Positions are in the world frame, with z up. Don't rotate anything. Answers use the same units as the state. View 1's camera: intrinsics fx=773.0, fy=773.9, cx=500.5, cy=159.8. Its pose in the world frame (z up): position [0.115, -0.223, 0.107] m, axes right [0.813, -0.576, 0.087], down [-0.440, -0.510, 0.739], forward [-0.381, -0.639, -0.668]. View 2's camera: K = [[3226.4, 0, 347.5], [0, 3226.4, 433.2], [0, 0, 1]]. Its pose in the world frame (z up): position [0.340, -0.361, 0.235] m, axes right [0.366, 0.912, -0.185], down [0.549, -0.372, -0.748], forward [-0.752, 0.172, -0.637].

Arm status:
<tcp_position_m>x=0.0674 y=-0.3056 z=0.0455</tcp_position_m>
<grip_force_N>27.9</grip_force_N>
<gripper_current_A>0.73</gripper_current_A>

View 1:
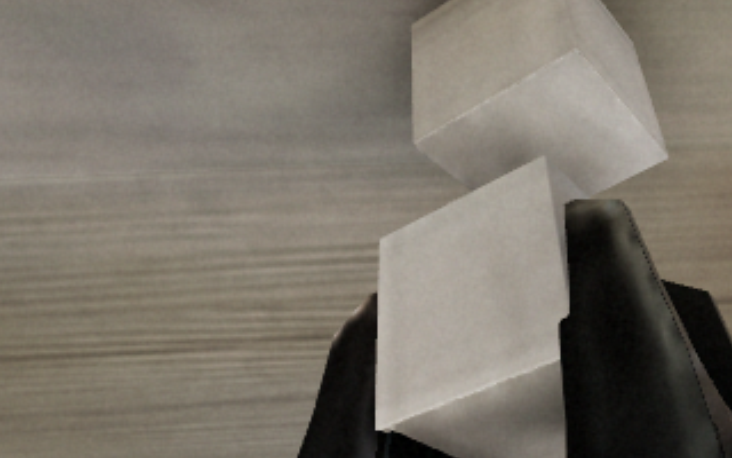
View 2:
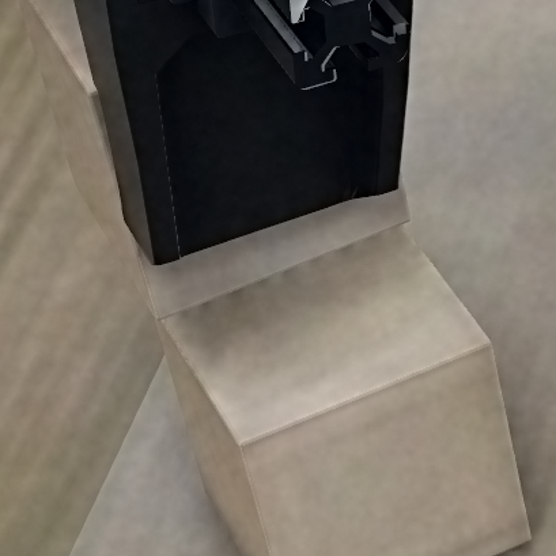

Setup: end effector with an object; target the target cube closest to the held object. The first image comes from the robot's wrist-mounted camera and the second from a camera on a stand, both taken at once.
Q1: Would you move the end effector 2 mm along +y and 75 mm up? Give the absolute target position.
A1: x=0.0674 y=-0.3036 z=0.1205
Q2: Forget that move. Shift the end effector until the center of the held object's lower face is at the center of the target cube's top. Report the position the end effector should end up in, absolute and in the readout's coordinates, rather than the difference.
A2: x=0.0763 y=-0.3027 z=0.0344
